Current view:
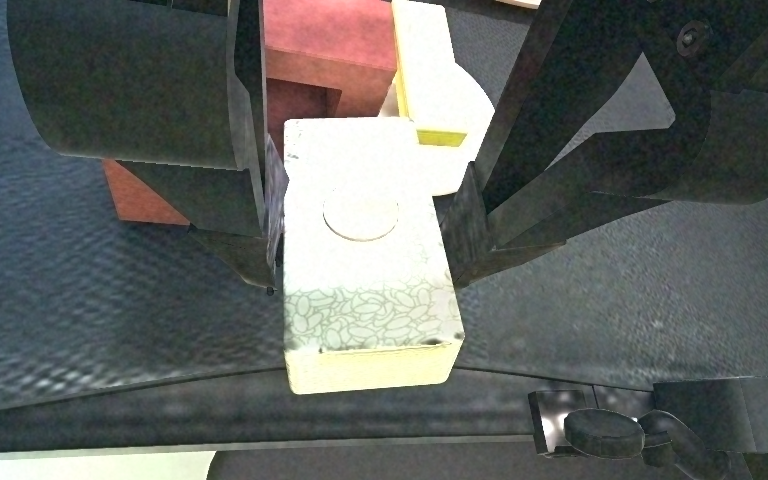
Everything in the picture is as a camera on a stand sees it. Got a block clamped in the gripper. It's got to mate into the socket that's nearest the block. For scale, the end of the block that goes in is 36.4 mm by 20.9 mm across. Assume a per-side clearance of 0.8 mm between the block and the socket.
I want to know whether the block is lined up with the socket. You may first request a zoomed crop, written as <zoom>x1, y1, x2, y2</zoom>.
<zoom>180, 0, 640, 460</zoom>
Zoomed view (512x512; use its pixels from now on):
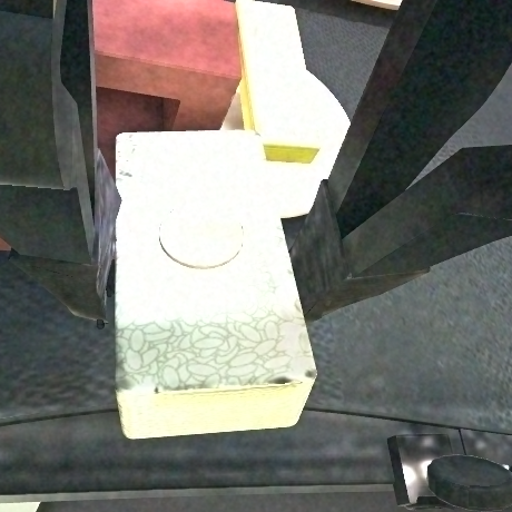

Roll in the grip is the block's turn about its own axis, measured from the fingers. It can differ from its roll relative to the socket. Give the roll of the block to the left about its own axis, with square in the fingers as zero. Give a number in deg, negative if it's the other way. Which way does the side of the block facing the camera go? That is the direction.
+8

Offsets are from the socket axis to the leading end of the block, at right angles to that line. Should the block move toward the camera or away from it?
toward

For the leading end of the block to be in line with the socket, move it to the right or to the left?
left

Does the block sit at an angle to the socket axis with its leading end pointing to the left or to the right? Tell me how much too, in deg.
left, 3°

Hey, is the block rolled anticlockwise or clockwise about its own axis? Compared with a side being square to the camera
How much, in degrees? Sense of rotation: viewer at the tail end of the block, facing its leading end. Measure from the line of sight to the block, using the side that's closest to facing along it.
clockwise, 7°

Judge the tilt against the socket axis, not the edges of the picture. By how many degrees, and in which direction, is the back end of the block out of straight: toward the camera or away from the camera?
10°, toward the camera

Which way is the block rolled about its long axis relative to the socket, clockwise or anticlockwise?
anticlockwise

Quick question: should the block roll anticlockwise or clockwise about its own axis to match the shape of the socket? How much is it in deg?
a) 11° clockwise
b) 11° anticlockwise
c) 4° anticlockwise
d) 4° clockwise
a

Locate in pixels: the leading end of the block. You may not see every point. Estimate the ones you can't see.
[187, 161]

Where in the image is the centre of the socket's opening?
[98, 119]

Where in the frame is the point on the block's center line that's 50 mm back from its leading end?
[209, 321]

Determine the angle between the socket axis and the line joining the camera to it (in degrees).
48°

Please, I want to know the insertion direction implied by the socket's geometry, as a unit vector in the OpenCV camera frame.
[-0.06, -0.88, 0.46]

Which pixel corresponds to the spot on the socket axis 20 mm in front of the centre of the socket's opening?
[95, 183]

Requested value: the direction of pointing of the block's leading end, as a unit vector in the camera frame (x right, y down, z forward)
[-0.13, -0.78, 0.61]

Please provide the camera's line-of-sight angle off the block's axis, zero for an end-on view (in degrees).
42°

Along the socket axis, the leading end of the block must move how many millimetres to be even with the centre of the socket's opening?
8 mm

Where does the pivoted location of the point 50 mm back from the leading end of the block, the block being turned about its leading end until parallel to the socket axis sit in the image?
[194, 340]

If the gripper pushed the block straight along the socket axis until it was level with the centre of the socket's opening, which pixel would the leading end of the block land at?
[186, 137]

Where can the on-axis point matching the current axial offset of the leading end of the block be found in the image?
[97, 144]
